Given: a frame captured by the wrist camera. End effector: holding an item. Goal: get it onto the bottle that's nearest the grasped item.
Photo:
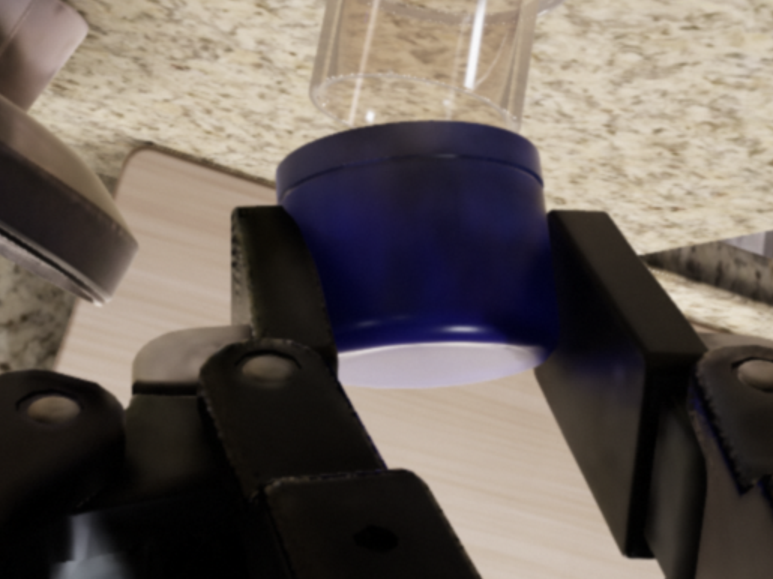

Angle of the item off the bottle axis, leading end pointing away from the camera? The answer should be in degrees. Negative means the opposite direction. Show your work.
If it were straight, the item would be seen about 73° from end-on
It's seen about 71° from end-on
Its tail end leans 73 - 71 = 2° nearer to the camera, so its leading end points further from the camera
So: 2

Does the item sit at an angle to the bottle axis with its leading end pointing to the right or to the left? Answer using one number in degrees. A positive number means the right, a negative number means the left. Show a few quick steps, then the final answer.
Leading end at x=405, y=166
20 mm back along its center line: x=421, y=336
If it were straight, that would be at x=376, y=334
The difference has a component of 44.9 px to the right
At about 9.11 px/mm, that's 44.9 / 9.11 = 4.9 mm
Its tail end leans asin(4.9 / 20) = 14° that way, so its leading end points to the left
So: -14
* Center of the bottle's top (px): x=412, y=111
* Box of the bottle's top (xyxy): [308, 70, 521, 148]
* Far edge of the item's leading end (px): x=400, y=206
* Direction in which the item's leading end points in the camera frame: [-0.02, -0.91, 0.42]
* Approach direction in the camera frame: [0.22, -0.91, 0.34]
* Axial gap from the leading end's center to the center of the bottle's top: 6.9 mm
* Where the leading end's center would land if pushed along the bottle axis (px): x=415, y=111
